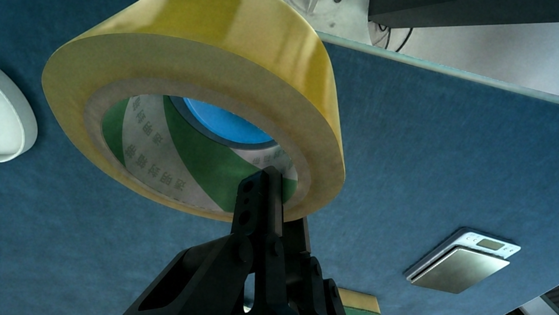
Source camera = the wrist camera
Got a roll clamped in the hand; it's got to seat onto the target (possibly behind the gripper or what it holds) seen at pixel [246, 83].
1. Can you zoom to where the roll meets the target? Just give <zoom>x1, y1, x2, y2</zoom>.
<zoom>80, 0, 380, 300</zoom>
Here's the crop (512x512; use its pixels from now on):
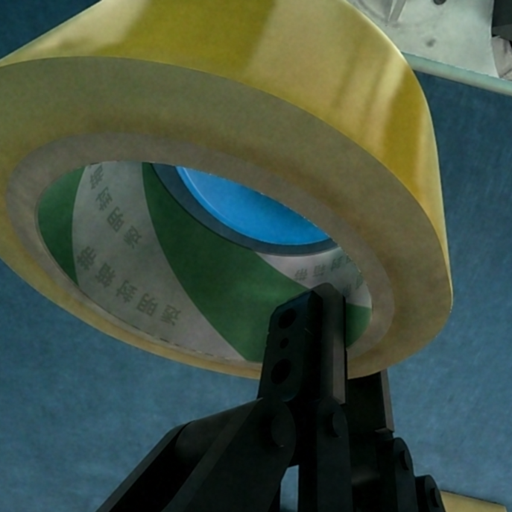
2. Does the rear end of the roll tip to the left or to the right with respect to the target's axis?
left
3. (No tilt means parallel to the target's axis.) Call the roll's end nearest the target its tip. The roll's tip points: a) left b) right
b
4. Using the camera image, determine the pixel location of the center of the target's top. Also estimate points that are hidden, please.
(283, 142)
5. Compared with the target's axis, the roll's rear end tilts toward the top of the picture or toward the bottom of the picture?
down
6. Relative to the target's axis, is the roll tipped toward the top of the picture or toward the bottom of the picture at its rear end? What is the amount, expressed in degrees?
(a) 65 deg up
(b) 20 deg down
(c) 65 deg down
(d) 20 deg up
b
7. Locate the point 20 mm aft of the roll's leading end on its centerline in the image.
(247, 221)
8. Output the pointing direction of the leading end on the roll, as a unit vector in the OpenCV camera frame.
[0.12, -0.78, 0.61]
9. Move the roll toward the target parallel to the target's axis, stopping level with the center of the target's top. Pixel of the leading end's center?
(284, 143)
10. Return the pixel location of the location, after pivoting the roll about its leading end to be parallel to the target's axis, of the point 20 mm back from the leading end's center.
(253, 199)
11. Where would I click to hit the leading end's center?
(265, 177)
